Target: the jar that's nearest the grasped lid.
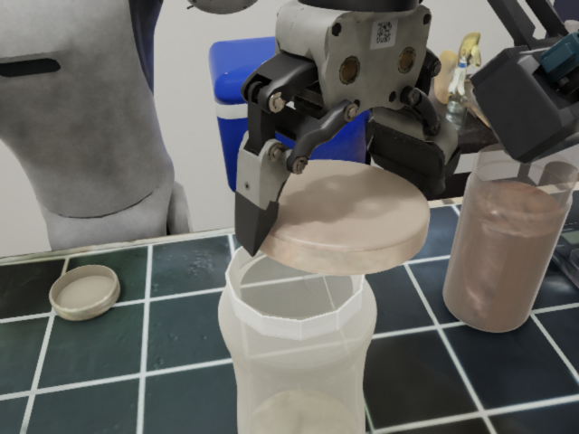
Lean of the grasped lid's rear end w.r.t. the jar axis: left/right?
Right
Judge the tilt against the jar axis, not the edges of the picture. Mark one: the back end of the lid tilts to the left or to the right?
right
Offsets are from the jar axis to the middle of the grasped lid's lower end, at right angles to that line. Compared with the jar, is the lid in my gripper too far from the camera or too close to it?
It's too far from the camera.
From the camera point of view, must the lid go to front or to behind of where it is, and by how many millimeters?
To front, 26 mm
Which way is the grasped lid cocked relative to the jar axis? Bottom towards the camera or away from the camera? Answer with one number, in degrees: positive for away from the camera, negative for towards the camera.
-7
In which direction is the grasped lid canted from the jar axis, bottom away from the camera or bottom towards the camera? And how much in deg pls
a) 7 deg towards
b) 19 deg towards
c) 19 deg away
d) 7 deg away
a
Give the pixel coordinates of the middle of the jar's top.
(295, 269)
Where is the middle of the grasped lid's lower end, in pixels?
(333, 223)
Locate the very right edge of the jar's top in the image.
(365, 269)
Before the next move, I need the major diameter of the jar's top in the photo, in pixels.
139 px
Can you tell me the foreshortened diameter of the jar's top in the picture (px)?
94 px
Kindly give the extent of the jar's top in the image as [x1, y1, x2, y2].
[226, 226, 364, 320]
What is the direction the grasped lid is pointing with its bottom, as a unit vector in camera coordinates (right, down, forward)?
[-0.03, 0.87, 0.50]
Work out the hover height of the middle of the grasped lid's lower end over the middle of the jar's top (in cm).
1.2 cm
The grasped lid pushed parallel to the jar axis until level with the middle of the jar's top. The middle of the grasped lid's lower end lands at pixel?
(332, 239)
